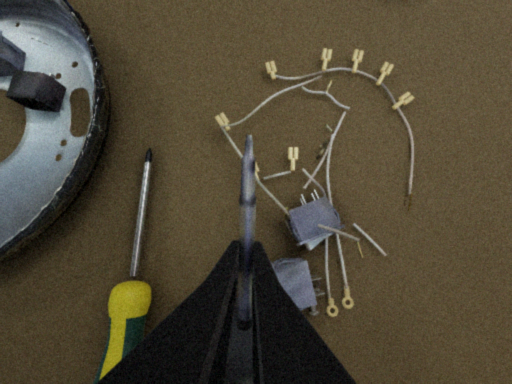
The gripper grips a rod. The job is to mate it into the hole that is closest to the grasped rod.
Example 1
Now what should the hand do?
Swing the rod's tail end 5.8° left, pivoting on its leading end. Move the rod 1 mm left and 3 mm towards the camera. Then slide it straight in.
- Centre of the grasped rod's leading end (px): (245,315)
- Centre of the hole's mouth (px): (244,323)
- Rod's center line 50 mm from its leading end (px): (246,236)
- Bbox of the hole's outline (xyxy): [236, 316, 252, 330]
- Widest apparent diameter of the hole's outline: 16 px
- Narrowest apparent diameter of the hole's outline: 14 px
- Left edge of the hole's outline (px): (236,324)
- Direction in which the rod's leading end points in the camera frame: [-0.03, 0.91, 0.41]
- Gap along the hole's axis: 2 mm
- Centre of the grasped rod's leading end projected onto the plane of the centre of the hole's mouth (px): (245,318)
